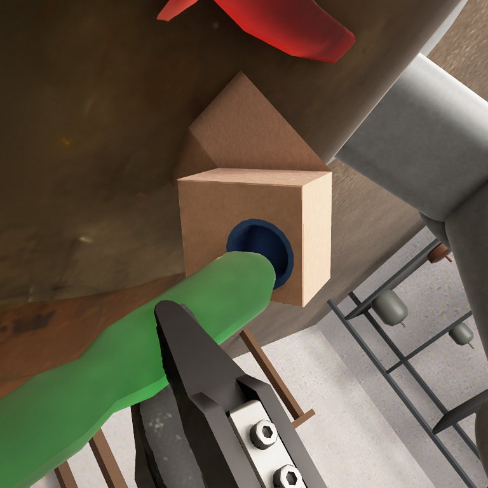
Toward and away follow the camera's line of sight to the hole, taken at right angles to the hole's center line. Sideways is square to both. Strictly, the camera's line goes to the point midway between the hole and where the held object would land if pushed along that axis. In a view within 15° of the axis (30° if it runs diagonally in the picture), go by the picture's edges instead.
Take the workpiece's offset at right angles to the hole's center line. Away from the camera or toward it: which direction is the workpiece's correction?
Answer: Away from the camera.
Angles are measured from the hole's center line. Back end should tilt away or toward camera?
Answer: toward
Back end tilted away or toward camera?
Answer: away
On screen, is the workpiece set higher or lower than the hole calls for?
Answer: lower
